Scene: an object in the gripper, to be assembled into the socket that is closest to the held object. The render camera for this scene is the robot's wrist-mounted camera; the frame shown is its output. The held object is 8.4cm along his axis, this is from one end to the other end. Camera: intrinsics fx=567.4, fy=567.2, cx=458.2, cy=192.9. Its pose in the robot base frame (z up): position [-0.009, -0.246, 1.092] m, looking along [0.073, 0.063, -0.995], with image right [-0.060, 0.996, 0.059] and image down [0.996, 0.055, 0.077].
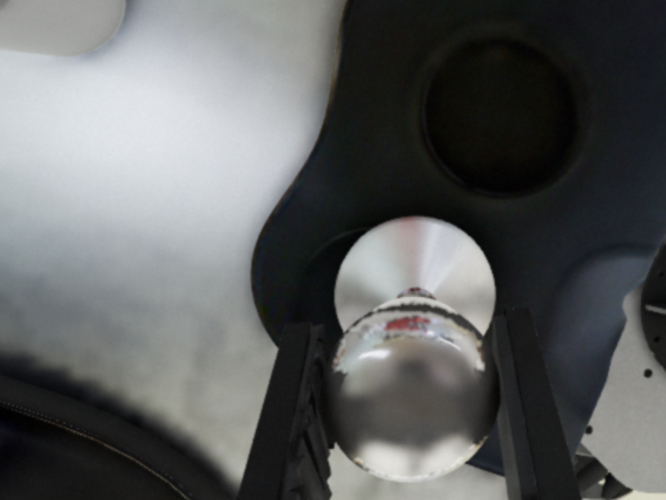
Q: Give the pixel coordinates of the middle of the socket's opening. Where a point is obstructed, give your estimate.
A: x=376, y=311
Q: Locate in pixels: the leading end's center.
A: x=415, y=292
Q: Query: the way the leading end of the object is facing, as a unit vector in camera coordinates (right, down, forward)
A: [-0.06, -0.15, 0.99]
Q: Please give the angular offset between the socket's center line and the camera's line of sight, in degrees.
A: 16.8
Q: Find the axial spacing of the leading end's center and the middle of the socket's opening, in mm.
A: 11.2
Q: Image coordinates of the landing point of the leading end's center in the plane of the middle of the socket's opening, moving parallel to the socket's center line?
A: x=416, y=285
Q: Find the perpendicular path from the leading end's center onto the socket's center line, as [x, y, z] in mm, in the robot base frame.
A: [11.0, -15.0, 0.0]
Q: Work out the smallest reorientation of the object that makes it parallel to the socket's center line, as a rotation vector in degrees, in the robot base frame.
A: [0, -4, 0]
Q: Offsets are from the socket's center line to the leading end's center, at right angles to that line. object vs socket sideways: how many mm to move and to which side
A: 13.4 mm, left
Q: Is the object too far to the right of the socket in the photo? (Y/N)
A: Y
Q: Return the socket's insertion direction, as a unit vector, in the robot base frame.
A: [0.00, 0.00, -1.00]
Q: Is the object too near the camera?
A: Yes
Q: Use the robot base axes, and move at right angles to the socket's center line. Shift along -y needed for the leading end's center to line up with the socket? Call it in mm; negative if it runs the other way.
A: 15.0
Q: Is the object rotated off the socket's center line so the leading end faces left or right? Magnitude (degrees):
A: 0.9° left
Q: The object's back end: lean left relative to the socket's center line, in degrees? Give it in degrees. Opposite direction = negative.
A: -0.9
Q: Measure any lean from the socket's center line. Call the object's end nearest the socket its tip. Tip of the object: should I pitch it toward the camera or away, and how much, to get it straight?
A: Away, 3.9°
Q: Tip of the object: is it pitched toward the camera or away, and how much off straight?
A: Toward, 3.9°
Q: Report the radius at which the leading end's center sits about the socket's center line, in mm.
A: 18.6
